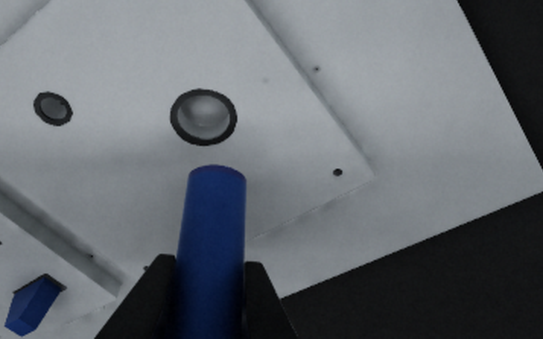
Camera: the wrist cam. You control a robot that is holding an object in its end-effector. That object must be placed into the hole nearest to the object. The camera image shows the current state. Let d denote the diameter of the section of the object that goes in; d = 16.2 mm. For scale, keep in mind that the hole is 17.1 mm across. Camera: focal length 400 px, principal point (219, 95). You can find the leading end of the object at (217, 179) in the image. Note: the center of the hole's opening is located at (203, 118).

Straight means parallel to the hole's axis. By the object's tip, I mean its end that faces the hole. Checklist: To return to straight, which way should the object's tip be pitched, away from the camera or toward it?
The tip should be pitched 19° away from the camera.
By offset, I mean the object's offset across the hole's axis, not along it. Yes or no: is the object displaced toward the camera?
No
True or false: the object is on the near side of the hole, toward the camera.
False
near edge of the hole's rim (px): (205, 95)
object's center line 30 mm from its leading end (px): (206, 298)
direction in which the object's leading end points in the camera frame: [0.08, -0.75, 0.66]
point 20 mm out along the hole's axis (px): (197, 157)
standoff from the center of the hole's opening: 25.1 mm
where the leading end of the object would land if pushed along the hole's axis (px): (221, 127)
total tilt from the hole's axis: 19 deg
